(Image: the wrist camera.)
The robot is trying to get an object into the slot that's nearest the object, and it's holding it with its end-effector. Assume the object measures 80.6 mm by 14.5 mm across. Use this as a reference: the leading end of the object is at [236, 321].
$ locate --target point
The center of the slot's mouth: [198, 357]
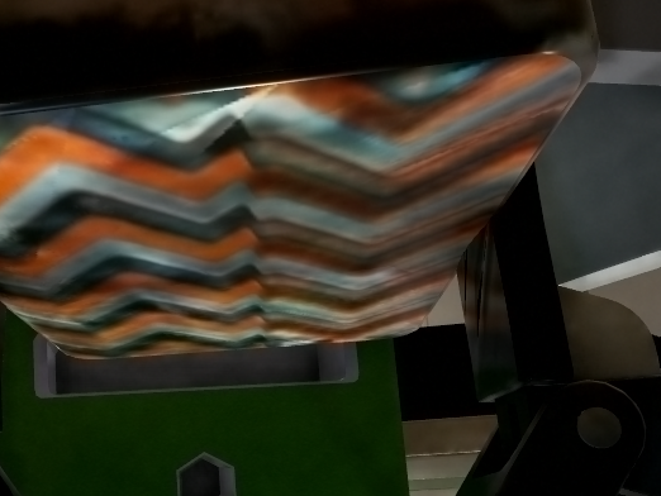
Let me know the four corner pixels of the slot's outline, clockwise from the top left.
[46, 334], [341, 321], [346, 380], [48, 395]
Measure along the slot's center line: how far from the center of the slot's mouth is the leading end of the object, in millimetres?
Unclear when looking along the axis: about 26 to 47 mm. A look from the side would settle it.
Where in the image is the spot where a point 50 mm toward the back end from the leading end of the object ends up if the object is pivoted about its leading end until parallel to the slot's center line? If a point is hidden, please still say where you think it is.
[285, 266]
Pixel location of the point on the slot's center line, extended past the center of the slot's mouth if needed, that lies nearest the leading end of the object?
[212, 339]
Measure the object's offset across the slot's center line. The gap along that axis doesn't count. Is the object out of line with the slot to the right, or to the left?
right
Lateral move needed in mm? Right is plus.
-5.7 mm
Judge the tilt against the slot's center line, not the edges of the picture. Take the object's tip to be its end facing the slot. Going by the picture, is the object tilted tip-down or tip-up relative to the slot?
tip-down
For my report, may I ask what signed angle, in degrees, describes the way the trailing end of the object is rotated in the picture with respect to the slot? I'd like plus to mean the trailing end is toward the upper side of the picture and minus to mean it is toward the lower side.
+5°
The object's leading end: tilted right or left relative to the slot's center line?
Right
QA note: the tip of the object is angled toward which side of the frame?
Right
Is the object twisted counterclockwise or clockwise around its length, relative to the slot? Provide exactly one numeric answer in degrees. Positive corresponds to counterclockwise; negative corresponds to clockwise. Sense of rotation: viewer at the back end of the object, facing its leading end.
-1
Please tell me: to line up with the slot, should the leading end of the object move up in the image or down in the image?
Down
